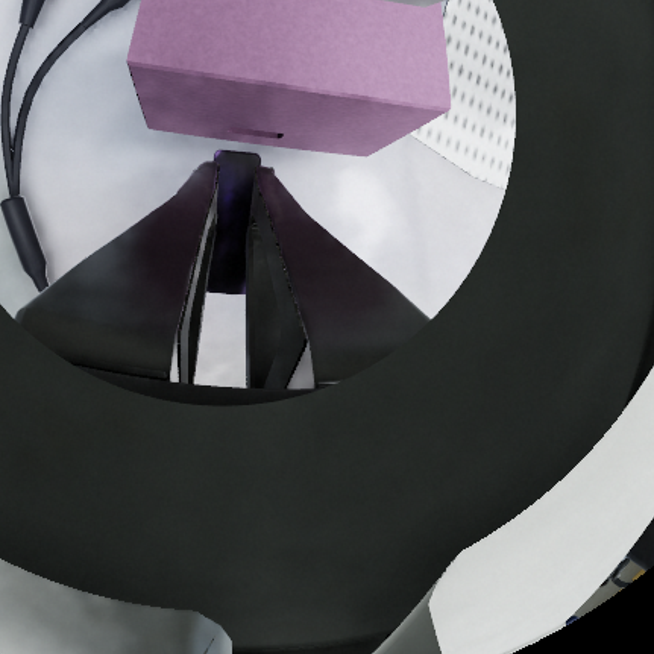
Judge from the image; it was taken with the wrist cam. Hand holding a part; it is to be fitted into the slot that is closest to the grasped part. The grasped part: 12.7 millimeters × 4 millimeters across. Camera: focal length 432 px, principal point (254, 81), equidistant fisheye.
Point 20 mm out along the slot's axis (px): (248, 208)
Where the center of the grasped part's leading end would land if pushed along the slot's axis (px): (239, 134)
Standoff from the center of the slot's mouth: 5 mm
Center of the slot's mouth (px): (255, 133)
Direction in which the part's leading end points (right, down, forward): [0.09, -0.97, 0.22]
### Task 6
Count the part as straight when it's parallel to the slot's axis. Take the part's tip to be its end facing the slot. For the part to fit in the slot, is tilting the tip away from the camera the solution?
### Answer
Yes
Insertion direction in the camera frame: [0.10, -0.92, 0.38]
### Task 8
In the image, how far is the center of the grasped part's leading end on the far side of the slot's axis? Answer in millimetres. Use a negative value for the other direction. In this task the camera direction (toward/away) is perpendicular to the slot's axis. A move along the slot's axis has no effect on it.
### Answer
+3
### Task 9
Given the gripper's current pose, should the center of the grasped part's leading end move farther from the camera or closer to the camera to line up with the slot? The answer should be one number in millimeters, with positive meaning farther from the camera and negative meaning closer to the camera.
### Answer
-3
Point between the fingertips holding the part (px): (234, 183)
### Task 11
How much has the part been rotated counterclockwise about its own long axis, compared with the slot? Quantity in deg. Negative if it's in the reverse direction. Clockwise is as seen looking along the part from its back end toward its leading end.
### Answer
+3
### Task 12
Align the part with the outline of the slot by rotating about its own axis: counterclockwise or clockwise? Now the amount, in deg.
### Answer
Clockwise, 3°
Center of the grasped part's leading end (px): (237, 151)
